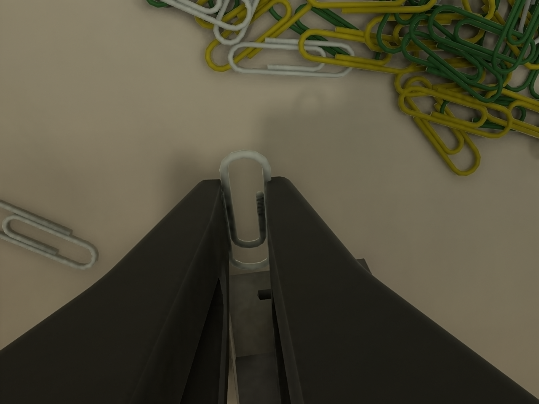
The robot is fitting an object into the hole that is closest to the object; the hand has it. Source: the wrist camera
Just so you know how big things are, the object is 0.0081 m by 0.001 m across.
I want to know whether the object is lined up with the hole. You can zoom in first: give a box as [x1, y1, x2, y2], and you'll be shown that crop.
[120, 100, 400, 380]
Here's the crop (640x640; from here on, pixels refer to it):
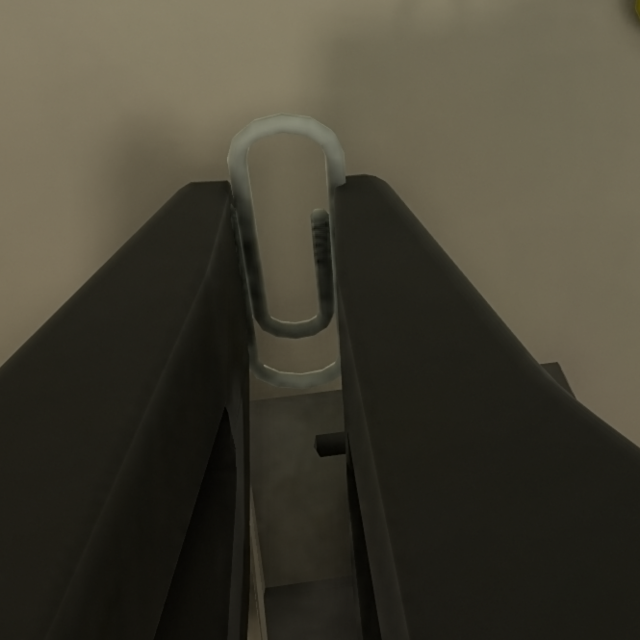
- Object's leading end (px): (302, 385)
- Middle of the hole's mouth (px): (374, 438)
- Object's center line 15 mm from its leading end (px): (288, 266)
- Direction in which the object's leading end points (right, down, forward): [0.04, 0.62, 0.79]
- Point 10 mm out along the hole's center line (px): (371, 336)
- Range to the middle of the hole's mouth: 10.0 cm
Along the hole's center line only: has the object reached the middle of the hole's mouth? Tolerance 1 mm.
No
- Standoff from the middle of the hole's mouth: 6.0 mm
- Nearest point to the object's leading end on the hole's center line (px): (373, 378)
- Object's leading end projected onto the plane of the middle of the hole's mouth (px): (306, 445)
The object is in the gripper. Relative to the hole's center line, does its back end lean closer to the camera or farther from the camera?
Closer
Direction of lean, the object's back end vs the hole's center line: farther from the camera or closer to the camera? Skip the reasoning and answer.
Closer
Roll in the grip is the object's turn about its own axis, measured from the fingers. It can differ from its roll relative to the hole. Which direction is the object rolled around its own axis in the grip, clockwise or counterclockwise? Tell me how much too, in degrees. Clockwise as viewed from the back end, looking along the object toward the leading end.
0.1° counterclockwise
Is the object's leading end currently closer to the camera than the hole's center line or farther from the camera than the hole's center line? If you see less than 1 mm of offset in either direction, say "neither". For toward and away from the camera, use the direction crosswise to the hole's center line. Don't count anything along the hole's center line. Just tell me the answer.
neither
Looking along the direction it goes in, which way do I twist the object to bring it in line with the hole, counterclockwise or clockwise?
Twist it 7.3° counterclockwise.
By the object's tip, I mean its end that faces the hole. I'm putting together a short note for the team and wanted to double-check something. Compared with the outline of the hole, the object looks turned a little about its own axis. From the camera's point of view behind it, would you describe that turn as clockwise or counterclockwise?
Clockwise
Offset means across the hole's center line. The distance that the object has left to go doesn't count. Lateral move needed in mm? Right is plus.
5.3 mm
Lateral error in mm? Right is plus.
-5.3 mm
